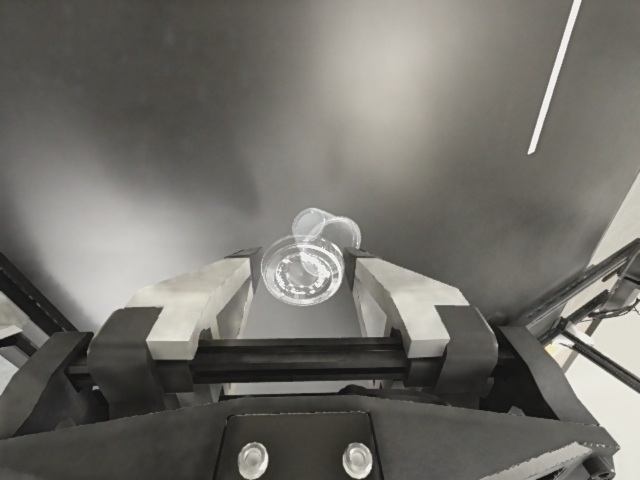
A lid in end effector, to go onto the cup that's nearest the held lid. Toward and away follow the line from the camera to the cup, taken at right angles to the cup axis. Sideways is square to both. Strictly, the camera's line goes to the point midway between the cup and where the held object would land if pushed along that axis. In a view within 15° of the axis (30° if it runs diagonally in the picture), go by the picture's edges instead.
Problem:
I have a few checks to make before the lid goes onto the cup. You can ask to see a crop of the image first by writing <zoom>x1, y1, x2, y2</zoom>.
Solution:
<zoom>160, 150, 380, 370</zoom>
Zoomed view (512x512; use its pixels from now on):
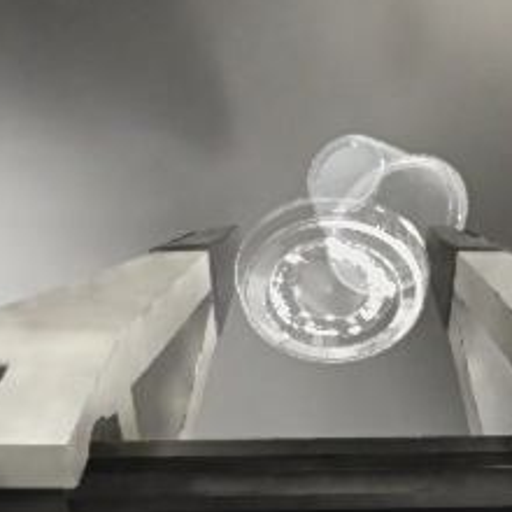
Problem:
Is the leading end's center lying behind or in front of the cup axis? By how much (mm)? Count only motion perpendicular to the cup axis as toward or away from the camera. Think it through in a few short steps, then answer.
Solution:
Leading end at (333, 277), cup at (401, 230)
Gap along the axis ≈ 11.9 mm
Pushed straight on, it lands at (314, 252)
Its miss has a component of 40.8 px toward the viewer
Scale that way ≈ 2.81 px/mm
Offset = 40.8 / 2.81 = 14.5 mm
=> 14.5 mm in front
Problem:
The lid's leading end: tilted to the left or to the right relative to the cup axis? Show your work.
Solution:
Leading end at (333, 277)
10 mm back along its center line: (333, 303)
If it were straight, that would be at (351, 300)
The difference has a component of 15.2 px to the left
At about 4.34 px/mm, that's 15.2 / 4.34 = 3.5 mm
Its tail end leans asin(3.5 / 10) = 20° that way, so its leading end points to the right
=> Right
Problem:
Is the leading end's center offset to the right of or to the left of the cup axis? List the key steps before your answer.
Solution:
Leading end at (333, 277), cup at (401, 230)
Gap along the axis ≈ 11.9 mm
Pushed straight on, it lands at (314, 252)
Its miss has a component of 80.3 px to the left
Scale that way ≈ 3.78 px/mm
Offset = 80.3 / 3.78 = 21.2 mm
=> Left
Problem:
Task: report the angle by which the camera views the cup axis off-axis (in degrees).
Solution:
44
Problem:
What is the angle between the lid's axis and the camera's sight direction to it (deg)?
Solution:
38
